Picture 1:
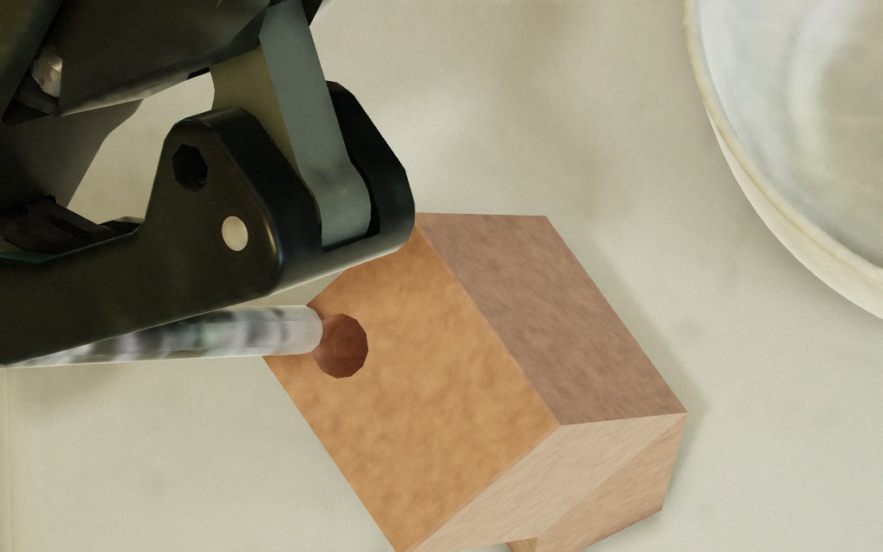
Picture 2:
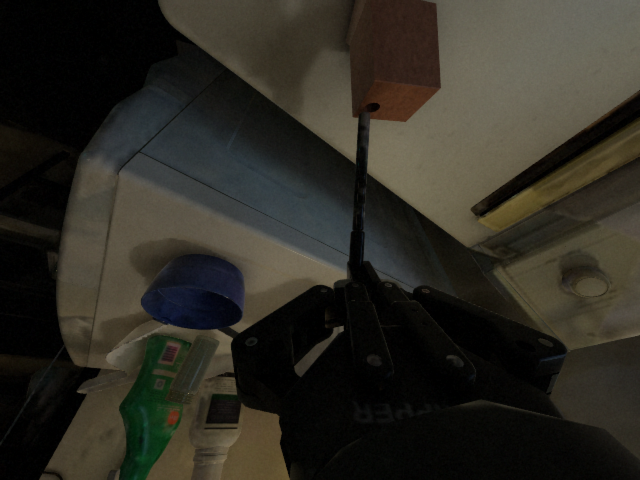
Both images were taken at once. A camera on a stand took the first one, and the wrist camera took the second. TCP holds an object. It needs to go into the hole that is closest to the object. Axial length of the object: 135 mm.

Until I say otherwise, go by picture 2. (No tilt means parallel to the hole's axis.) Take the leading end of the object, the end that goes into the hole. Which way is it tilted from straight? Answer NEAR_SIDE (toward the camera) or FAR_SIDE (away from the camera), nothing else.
NEAR_SIDE
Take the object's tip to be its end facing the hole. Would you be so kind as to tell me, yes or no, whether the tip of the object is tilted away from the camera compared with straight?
No
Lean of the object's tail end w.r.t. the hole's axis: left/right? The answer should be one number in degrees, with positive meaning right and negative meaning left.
-6
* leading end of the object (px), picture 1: (306, 329)
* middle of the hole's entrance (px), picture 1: (339, 345)
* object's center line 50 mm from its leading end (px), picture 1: (125, 337)
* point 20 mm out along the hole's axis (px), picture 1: (283, 348)
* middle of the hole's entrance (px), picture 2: (372, 107)
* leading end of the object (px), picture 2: (364, 113)
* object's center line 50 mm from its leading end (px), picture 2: (360, 184)
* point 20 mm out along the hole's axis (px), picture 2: (373, 135)
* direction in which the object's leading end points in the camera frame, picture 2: [0.05, -1.00, -0.05]
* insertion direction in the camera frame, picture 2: [-0.04, -1.00, 0.03]
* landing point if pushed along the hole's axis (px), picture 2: (364, 108)
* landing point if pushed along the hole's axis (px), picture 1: (316, 329)
